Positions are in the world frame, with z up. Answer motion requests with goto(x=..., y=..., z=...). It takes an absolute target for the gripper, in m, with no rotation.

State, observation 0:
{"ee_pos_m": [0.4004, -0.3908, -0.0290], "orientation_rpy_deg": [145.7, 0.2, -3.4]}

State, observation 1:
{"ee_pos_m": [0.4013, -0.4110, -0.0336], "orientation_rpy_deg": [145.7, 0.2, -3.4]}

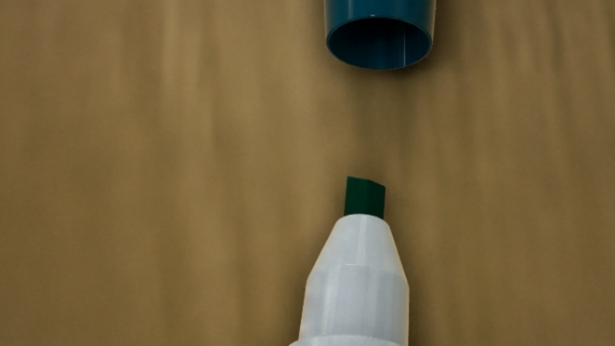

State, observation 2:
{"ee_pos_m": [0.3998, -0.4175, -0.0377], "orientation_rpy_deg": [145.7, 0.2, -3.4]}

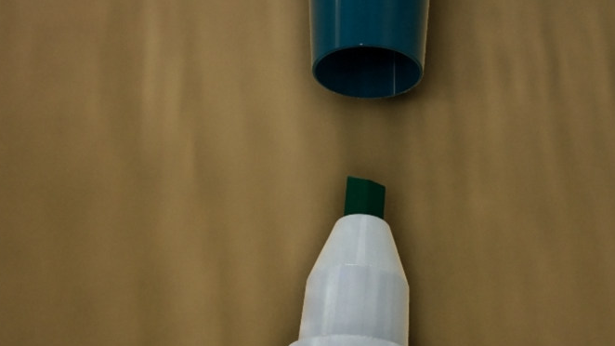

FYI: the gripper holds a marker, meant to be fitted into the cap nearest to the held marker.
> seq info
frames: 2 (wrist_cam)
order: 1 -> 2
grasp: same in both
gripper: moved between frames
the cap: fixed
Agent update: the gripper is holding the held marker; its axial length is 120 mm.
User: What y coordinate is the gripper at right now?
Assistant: -0.4175 m
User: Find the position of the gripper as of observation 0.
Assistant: [0.4004, -0.3908, -0.0290]
